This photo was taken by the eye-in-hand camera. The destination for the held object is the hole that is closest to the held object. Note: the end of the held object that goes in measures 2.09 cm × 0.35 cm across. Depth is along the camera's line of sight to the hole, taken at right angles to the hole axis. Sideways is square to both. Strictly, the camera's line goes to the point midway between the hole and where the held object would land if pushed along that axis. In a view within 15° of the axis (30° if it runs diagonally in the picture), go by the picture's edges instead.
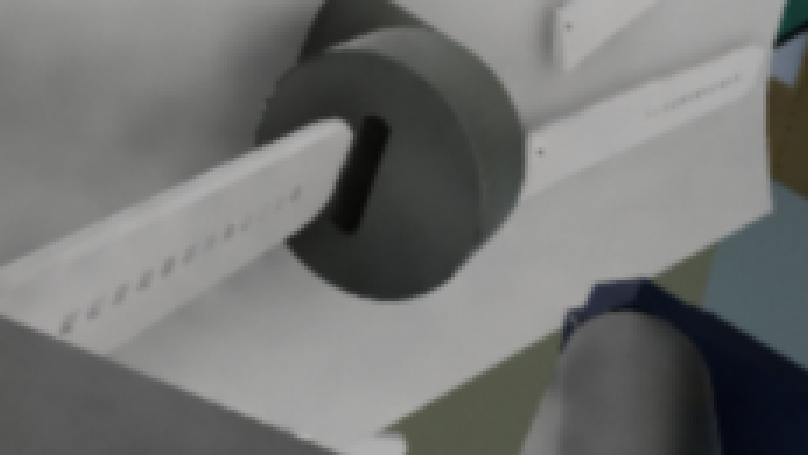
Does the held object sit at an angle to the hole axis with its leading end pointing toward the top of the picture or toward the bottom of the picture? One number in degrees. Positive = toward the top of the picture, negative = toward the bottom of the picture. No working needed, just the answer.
-1
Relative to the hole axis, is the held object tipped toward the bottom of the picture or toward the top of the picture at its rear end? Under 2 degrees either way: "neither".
neither
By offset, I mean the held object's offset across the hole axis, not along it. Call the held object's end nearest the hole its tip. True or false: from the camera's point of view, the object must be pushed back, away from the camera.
False
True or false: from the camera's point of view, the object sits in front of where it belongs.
False
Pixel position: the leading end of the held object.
[339, 158]
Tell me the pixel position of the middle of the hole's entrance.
[360, 175]
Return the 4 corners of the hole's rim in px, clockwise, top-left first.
[367, 110], [393, 124], [354, 238], [330, 224]
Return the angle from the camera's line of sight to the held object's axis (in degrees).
34 degrees
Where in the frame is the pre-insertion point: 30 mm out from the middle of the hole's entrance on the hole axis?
[266, 236]
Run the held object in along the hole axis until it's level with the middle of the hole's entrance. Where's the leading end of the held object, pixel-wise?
[342, 157]
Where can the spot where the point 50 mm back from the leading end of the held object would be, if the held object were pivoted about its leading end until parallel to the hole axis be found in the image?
[154, 268]
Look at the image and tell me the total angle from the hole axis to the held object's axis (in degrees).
1 degree
